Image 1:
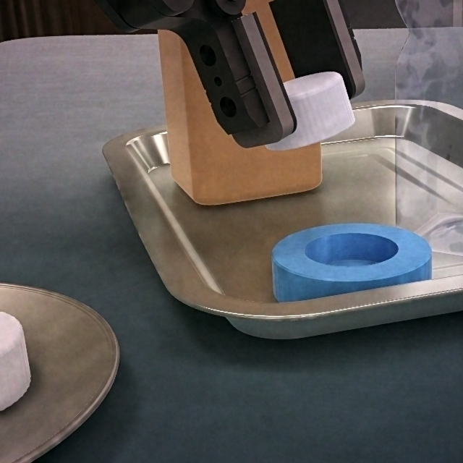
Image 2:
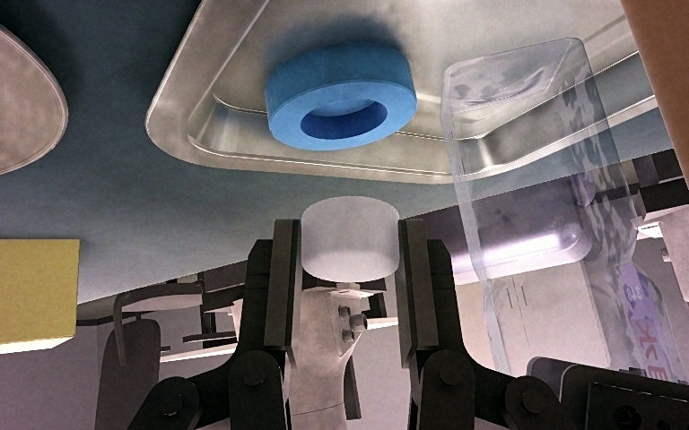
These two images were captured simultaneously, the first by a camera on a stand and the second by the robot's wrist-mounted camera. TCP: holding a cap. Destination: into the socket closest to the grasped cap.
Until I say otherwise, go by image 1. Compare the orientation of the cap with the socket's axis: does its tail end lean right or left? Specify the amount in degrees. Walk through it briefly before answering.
Leading end at (310, 133)
10 mm back along its center line: (301, 103)
If it were straight, that would be at (309, 102)
The difference has a component of 7.8 px left
At about 3.21 px/mm, that's 7.8 / 3.21 = 2.4 mm
Its tail end leans asin(2.4 / 10) = 14° that way, so its leading end points right
Final answer: left, 14°

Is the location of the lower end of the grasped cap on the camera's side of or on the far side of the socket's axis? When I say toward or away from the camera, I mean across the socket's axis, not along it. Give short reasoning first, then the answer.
Image 1: leading end at (310, 133), socket at (350, 249)
Image 2: leading end at (350, 218), socket at (344, 120)
Let g be the gap along the axis, d the offset away from image 1's camera, and s the offset to the right in image 1
s ≈ -11.8 mm
In image 1 it looks 36.6 mm out along the axis: 0.93 g + 0.36 d + 0.01 s = 36.6
In image 2 it looks -3.0 mm across the axis (right is positive): 0.84 d + 0.55 s = -3.0
Solving: g = 37.9 mm, d = 4.2 mm
Final answer: far side

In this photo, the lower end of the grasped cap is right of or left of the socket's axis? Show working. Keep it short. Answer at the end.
Leading end at (310, 133), socket at (350, 249)
Gap along the axis ≈ 37.7 mm
Pushed straight in, it lands at (314, 245)
Its miss has a component of 36.3 px left
Scale that way ≈ 3.09 px/mm
Offset = 36.3 / 3.09 = 11.7 mm
Final answer: left

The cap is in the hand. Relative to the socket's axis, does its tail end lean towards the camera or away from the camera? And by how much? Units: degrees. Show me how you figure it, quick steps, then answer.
If it were straight, the cap would be seen about 76° from end-on
It's seen about 77° from end-on
Its tail end leans 77 - 76 = 1° away from the camera, so its leading end points towards the camera
Final answer: away, 1°

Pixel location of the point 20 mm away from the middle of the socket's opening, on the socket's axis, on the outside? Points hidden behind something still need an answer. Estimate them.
(349, 189)

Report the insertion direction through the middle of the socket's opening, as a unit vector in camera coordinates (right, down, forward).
[0.06, 0.94, 0.33]

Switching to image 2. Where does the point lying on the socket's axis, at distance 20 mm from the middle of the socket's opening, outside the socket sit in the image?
(353, 174)

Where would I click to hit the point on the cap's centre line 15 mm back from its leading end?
(351, 265)

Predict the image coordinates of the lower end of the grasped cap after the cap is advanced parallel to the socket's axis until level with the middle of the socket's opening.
(332, 106)

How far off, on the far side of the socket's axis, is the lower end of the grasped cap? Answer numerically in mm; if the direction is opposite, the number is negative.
-12.1

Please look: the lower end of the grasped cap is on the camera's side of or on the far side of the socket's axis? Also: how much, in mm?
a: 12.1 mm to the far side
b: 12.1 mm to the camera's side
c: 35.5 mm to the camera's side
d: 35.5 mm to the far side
b
